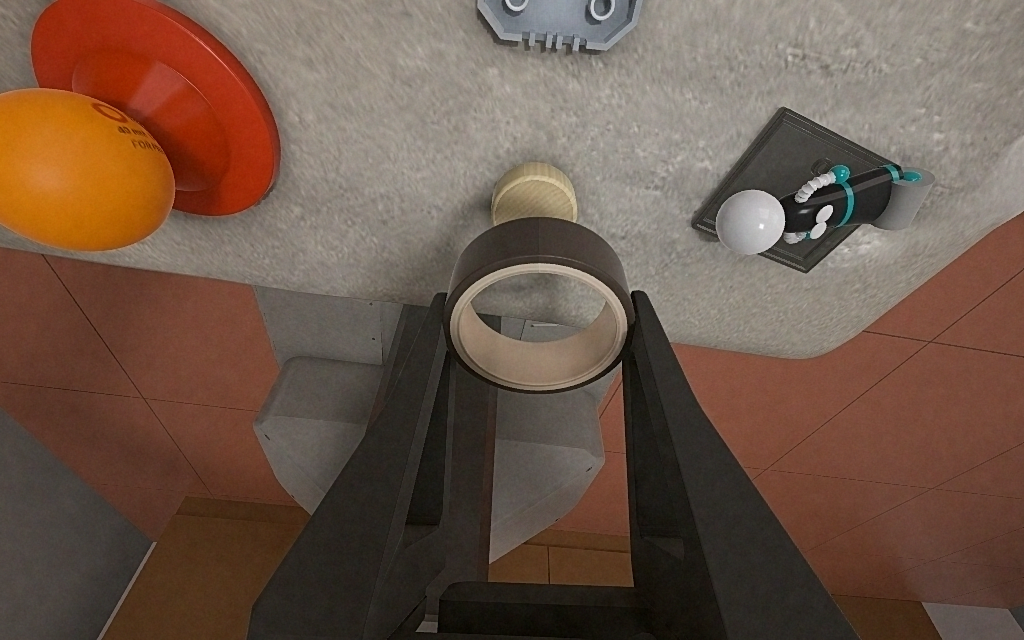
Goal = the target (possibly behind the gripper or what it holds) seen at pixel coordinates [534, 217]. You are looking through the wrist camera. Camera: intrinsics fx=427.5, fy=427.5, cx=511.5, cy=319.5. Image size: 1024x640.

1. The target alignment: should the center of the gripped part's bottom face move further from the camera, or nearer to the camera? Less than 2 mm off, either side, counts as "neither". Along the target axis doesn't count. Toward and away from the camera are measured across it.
Further
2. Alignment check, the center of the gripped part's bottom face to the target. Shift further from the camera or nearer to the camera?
Further
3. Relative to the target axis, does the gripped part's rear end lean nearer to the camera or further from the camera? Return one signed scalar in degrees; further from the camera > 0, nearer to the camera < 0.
-1.6
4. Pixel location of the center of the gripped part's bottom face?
[537, 293]
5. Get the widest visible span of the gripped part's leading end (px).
174 px
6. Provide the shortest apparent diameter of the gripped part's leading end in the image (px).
136 px
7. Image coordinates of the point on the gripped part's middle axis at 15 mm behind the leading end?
[537, 330]
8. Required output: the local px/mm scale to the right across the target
2.7
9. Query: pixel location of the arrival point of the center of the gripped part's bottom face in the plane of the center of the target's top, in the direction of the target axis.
[534, 206]
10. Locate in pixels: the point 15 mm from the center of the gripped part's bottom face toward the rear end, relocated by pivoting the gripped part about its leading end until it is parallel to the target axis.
[538, 331]
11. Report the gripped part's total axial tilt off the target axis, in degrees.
2.0 deg
